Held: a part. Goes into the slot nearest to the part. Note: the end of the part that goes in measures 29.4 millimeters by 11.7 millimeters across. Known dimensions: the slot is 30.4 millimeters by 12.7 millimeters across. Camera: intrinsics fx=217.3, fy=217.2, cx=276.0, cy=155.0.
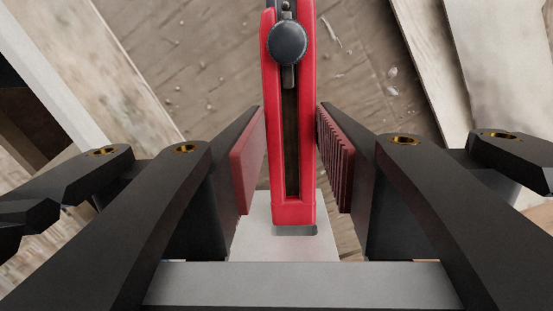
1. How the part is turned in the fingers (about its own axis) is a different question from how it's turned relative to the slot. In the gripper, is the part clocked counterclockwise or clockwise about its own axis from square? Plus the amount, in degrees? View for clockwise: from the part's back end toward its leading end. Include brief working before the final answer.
Across its leading end, its midline runs from [273, 222] to [314, 221]
Square in the fingers, that would run from [273, 222] to [315, 221]
So it's rolled about 0°
Answer: 0°

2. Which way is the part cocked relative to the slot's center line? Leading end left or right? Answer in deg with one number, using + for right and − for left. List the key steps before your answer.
Leading end at [293, 222]
50 mm back along its center line: [291, 152]
If it were straight, that would be at [290, 152]
The difference has a component of 1.0 px right
At about 1.67 px/mm, that's 1.0 / 1.67 = 0.6 mm
Its back end leans asin(0.6 / 50) = 1° that way, so its leading end points left
Answer: -1

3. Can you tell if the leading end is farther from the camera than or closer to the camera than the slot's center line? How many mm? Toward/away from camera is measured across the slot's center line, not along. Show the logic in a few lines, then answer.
Leading end at [293, 222], slot at [293, 229]
Gap along the axis ≈ 1.0 mm
Pushed straight in, it lands at [293, 223]
Its miss has a component of 6.0 px farther from the camera
Scale that way ≈ 0.96 px/mm
Offset = 6.0 / 0.96 = 6.2 mm
Answer: 6.2 mm farther

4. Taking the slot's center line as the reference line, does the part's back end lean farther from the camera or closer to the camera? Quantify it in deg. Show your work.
If it were straight, the part would be seen about 54° from end-on
It's seen about 53° from end-on
Its back end leans 54 - 53 = 1° closer to the camera, so its leading end points farther from the camera
Answer: 1° closer
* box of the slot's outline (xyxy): [269, 222, 318, 236]
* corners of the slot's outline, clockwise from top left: [271, 223], [316, 222], [318, 235], [269, 236]
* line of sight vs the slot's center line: 52°
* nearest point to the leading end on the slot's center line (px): [293, 228]
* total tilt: 1°
